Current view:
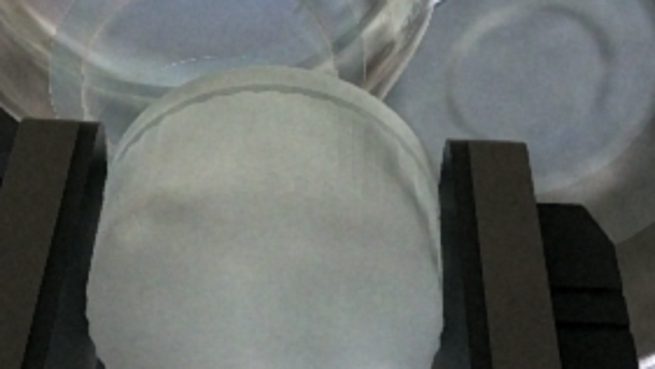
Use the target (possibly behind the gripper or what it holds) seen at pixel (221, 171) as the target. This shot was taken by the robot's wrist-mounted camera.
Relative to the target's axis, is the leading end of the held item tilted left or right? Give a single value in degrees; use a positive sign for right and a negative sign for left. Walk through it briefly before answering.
Leading end at (271, 209)
10 mm back along its center line: (265, 279)
If it were straight, that would be at (283, 279)
The difference has a component of 18.1 px left
At about 11.68 px/mm, that's 18.1 / 11.68 = 1.5 mm
Its back end leans asin(1.5 / 10) = 9° that way, so its leading end points right
Answer: +9
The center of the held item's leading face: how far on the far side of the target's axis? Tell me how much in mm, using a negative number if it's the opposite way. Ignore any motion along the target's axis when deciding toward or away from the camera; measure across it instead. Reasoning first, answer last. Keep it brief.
Leading end at (271, 209), target at (221, 171)
Gap along the axis ≈ 3.5 mm
Pushed straight on, it lands at (268, 187)
Its miss has a component of 22.8 px to the far side
Scale that way ≈ 8.83 px/mm
Offset = 22.8 / 8.83 = 2.6 mm
Answer: +2.6
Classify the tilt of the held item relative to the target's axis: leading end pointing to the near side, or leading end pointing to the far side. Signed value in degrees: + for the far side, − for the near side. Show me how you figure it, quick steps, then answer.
If it were straight, the held item would be seen about 37° from end-on
It's seen about 37° from end-on
Its back end leans 37 - 37 = 0°
Answer: 0
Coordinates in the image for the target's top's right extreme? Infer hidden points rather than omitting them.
(357, 150)
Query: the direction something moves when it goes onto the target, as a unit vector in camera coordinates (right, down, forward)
[-0.14, -0.54, 0.83]
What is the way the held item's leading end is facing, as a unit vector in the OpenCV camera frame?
[0.02, -0.54, 0.84]
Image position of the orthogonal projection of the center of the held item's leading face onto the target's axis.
(224, 193)
